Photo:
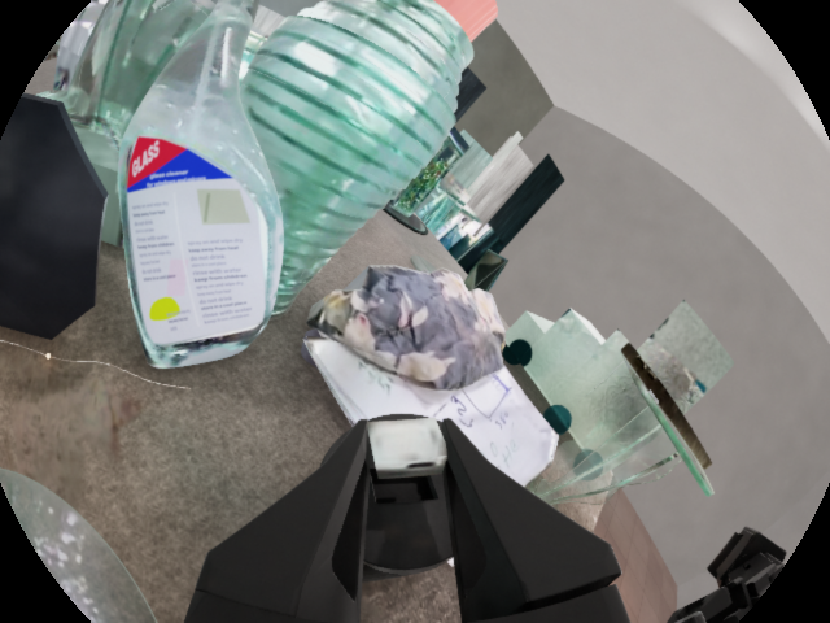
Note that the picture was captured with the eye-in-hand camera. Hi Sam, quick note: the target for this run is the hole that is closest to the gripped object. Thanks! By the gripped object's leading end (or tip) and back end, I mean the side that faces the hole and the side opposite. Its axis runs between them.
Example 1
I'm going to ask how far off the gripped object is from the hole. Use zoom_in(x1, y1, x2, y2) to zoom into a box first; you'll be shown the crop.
zoom_in(320, 410, 470, 560)
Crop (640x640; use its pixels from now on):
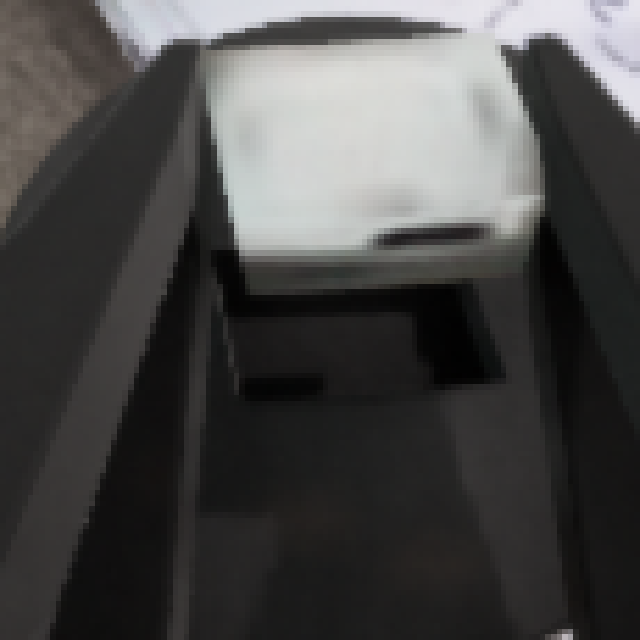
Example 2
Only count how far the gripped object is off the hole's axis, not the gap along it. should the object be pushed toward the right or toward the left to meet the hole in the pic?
toward the left
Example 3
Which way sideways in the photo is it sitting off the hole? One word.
right
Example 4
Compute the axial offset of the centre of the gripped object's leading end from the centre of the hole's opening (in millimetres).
21.3
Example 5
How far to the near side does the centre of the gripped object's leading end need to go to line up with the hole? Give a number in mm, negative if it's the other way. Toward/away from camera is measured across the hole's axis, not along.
2.7
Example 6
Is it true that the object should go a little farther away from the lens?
No
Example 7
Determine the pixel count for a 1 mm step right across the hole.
9.9
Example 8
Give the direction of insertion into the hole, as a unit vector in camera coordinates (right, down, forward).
[-0.02, 0.79, 0.61]
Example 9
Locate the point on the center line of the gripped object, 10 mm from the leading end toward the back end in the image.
(371, 162)
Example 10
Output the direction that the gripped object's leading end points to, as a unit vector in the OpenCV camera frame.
[-0.03, 0.78, 0.63]
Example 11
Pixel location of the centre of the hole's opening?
(354, 317)
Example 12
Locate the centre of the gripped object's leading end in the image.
(371, 209)
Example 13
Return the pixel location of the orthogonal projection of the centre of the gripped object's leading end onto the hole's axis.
(351, 236)
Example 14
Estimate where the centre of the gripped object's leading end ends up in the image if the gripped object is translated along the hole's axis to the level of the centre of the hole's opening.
(371, 293)
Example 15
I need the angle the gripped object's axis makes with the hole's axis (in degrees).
1
